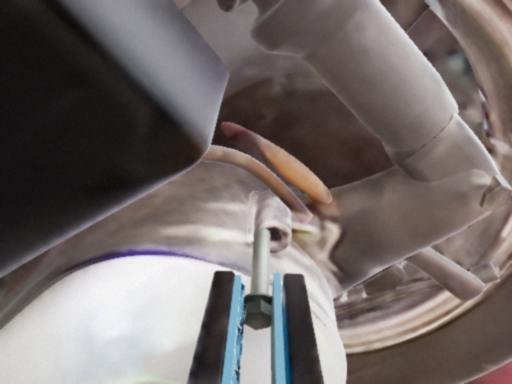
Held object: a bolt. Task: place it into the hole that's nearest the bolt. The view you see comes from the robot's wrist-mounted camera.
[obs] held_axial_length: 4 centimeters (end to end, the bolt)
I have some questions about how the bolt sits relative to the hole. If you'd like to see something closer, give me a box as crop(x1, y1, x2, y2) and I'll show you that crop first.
crop(200, 190, 330, 320)
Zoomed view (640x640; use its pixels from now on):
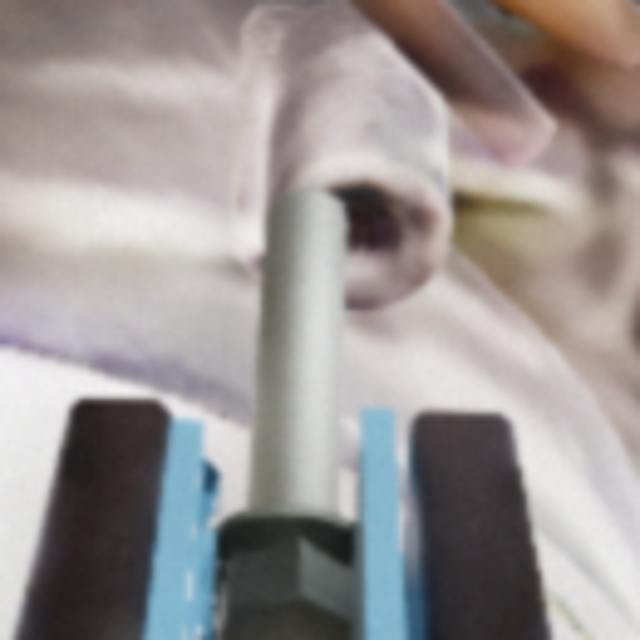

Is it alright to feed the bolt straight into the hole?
No. Swing the bolt's tail end 6° to the near side, pivoting on its leading end. Shift the bolt 4 mm right and 7 mm to the far side. Then guide it straight in.

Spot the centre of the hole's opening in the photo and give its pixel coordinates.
[355, 237]

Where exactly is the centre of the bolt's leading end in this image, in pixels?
[306, 214]

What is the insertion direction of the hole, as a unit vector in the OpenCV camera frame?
[0.05, -0.49, 0.87]

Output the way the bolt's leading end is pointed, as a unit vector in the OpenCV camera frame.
[0.04, -0.58, 0.81]

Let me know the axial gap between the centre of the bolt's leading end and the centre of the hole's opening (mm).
7 mm

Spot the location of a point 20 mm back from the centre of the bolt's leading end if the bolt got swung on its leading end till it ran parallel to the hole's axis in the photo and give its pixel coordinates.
[295, 385]

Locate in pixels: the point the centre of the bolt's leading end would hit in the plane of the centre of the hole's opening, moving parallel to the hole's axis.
[310, 161]
